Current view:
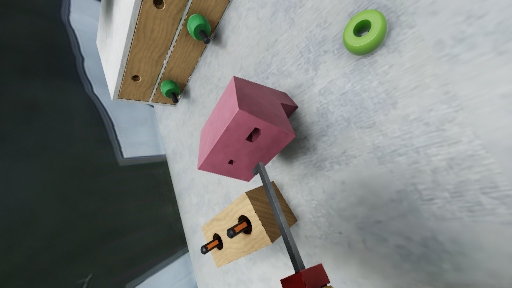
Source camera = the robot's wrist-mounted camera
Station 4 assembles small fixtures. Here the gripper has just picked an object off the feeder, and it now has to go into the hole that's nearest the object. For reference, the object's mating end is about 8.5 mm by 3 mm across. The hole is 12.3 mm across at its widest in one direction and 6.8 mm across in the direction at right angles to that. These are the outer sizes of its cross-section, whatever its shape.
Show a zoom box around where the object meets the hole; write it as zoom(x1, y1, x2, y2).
zoom(180, 110, 300, 230)
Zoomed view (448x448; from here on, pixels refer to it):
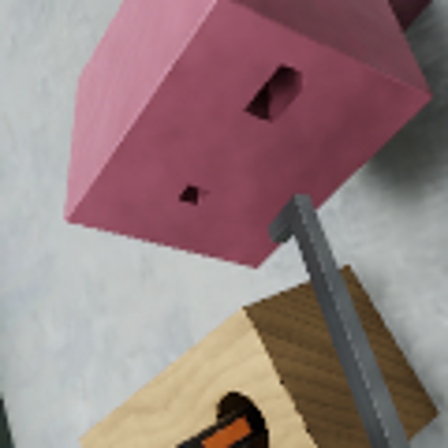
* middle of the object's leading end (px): (287, 210)
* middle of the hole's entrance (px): (277, 94)
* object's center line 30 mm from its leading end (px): (361, 411)
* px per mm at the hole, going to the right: 5.7
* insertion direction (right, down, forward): [-0.16, -0.70, 0.70]
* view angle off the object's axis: 58°
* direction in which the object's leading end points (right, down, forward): [-0.29, -0.72, 0.63]
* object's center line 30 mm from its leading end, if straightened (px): (329, 413)
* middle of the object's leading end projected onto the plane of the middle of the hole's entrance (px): (264, 97)

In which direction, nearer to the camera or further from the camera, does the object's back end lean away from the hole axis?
further

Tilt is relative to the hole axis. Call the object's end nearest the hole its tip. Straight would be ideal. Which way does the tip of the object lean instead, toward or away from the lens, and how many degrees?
Toward the lens, 5°

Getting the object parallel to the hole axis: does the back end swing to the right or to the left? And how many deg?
left, 7°
